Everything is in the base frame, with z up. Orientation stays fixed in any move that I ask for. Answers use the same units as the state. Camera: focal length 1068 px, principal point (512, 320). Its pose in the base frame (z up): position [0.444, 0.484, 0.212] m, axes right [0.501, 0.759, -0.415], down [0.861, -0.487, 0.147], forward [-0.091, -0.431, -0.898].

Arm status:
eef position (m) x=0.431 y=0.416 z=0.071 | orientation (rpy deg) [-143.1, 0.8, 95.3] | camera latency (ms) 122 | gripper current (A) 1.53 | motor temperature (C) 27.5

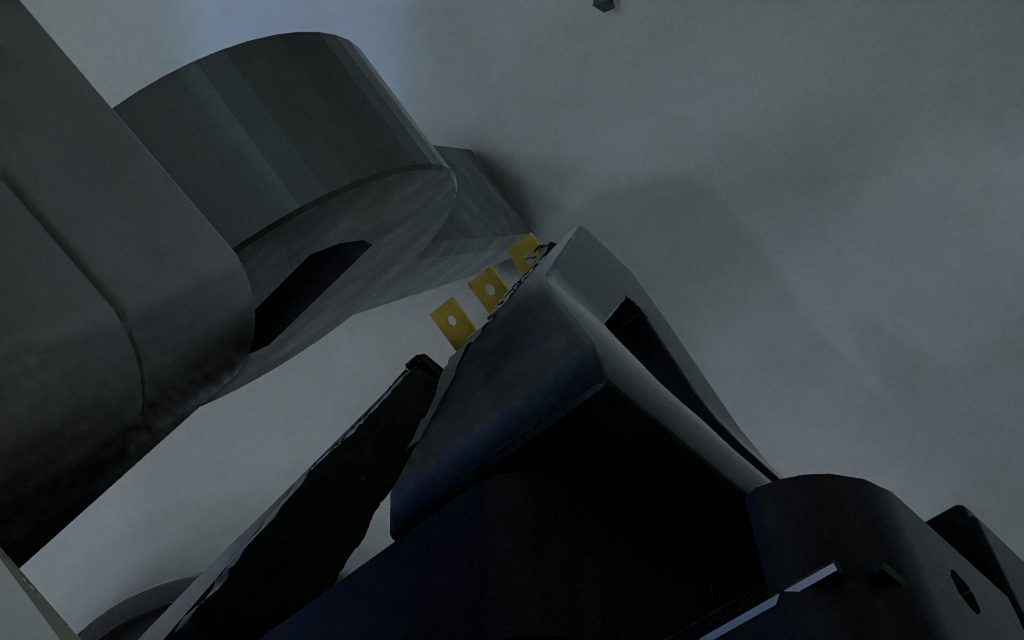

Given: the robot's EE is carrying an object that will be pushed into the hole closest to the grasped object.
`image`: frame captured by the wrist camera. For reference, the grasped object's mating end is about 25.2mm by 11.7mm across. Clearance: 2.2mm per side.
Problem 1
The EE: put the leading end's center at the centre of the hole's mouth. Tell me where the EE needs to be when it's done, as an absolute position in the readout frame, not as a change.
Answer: x=0.421 y=0.393 z=0.084
